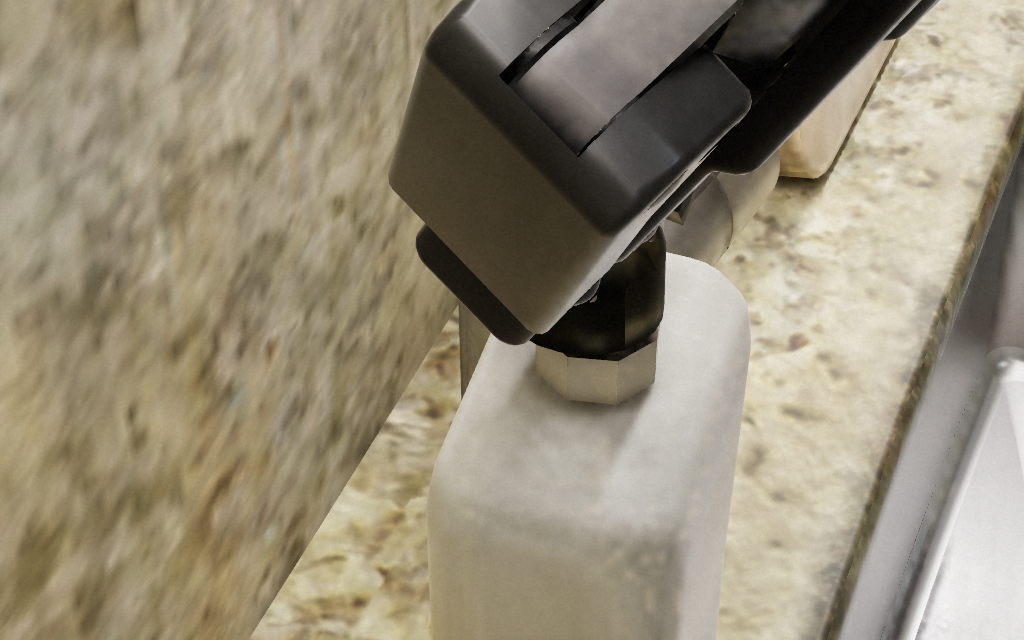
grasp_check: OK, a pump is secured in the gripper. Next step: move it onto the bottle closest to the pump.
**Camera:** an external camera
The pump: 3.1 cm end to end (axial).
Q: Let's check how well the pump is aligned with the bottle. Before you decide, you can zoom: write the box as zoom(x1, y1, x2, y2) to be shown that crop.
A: zoom(440, 190, 710, 460)
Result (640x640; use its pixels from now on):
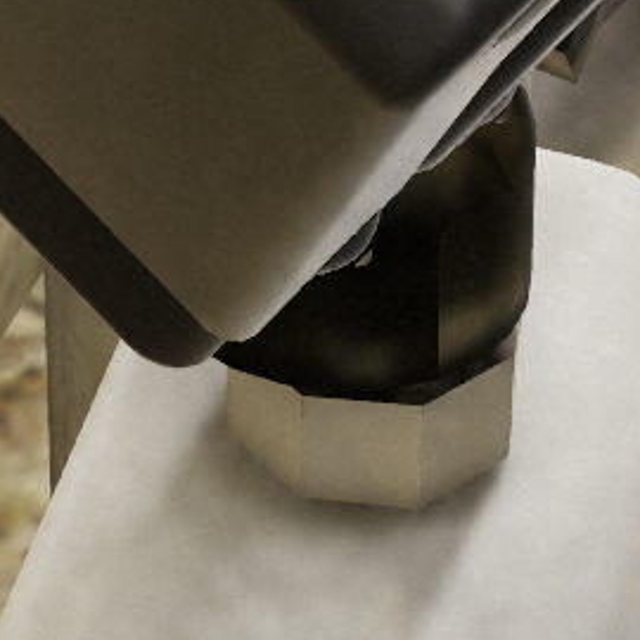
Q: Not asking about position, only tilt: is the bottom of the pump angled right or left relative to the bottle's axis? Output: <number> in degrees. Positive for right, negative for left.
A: 1.1
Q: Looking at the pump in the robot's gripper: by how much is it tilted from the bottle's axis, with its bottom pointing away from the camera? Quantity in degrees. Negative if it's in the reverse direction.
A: -1.2
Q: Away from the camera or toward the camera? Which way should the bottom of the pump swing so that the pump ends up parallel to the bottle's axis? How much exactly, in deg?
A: Away, 1.2°
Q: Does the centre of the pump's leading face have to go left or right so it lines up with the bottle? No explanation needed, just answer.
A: Right
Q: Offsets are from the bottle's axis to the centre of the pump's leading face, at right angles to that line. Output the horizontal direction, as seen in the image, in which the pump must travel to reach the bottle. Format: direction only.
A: right
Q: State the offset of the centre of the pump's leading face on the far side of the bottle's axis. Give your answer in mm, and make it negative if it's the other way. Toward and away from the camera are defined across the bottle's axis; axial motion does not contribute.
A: 0.9
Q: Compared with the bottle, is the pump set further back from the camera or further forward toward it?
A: Further back
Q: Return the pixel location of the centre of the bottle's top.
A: (376, 302)
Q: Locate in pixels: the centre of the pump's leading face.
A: (332, 269)
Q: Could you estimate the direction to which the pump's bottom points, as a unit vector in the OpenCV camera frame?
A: [0.02, 0.75, 0.66]
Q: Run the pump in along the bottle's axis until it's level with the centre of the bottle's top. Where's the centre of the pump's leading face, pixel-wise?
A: (331, 292)
